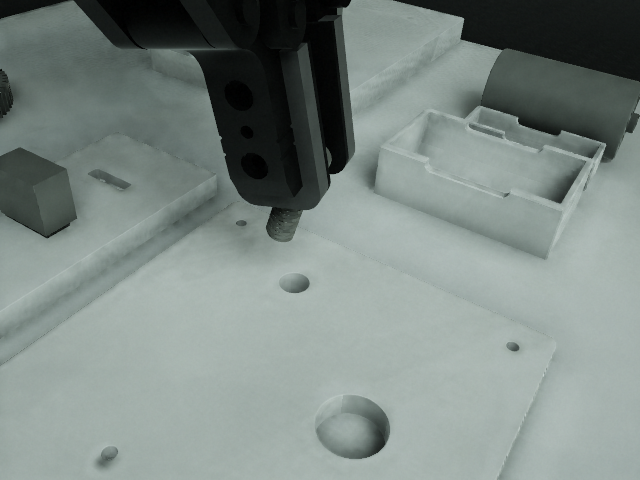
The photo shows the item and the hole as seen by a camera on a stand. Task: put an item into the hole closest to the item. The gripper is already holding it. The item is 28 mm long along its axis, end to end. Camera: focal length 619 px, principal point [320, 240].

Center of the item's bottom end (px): [279, 231]
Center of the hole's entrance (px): [294, 282]
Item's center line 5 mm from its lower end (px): [284, 218]
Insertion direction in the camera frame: [-0.06, 0.79, 0.61]
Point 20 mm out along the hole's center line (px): [297, 226]
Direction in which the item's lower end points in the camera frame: [-0.29, 0.69, 0.66]
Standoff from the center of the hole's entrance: 16.7 mm
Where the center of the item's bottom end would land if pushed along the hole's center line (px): [278, 278]
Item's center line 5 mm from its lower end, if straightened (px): [280, 216]

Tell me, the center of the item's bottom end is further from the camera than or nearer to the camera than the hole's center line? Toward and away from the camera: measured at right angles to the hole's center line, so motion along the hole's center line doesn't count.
Further

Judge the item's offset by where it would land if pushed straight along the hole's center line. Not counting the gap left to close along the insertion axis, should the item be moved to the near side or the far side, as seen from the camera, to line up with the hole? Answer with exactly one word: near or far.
near
